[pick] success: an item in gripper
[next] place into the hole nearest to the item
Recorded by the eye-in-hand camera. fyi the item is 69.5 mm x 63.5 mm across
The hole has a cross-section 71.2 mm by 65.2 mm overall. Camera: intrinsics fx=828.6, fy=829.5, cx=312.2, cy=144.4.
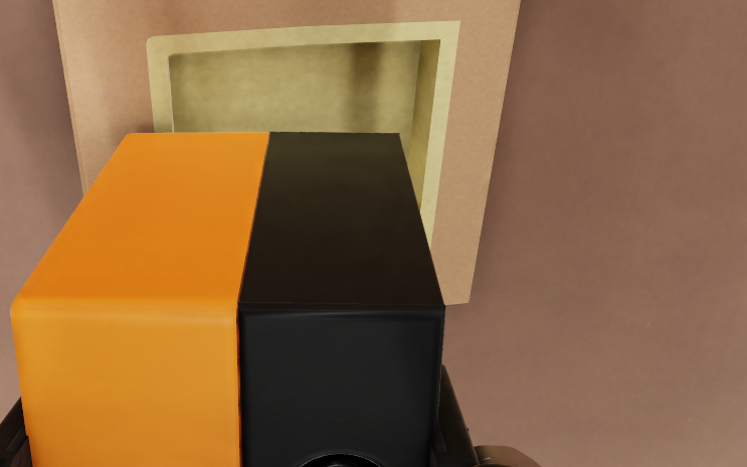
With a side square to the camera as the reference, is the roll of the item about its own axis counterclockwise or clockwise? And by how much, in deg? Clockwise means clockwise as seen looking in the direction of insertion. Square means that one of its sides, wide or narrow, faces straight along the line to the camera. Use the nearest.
counterclockwise, 8°

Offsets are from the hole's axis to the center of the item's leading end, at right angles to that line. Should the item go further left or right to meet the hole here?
right

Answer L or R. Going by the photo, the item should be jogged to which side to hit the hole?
R

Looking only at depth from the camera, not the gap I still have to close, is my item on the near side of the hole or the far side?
It's on the far side.

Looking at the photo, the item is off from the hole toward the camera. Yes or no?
No

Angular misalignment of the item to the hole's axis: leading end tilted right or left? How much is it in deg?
right, 7°

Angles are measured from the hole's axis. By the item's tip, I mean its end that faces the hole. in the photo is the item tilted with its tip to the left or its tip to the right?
right

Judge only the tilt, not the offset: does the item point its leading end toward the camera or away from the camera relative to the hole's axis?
away
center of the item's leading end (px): (264, 262)
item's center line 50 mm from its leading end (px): (247, 387)
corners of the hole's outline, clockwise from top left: (165, 51), (440, 38), (414, 263), (184, 283)
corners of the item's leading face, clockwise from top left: (127, 127), (399, 131), (387, 382), (144, 378)
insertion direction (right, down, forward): [-0.15, -0.54, 0.83]
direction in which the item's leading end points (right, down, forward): [0.01, -0.34, 0.94]
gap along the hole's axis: 18.7 mm
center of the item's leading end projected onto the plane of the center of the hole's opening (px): (257, 215)
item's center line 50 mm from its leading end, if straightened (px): (291, 430)
